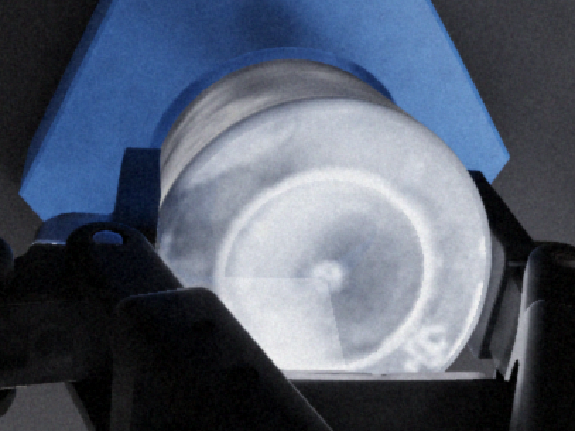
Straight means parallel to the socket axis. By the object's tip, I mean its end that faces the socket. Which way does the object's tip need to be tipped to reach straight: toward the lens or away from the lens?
Toward the lens, by 17.5°.
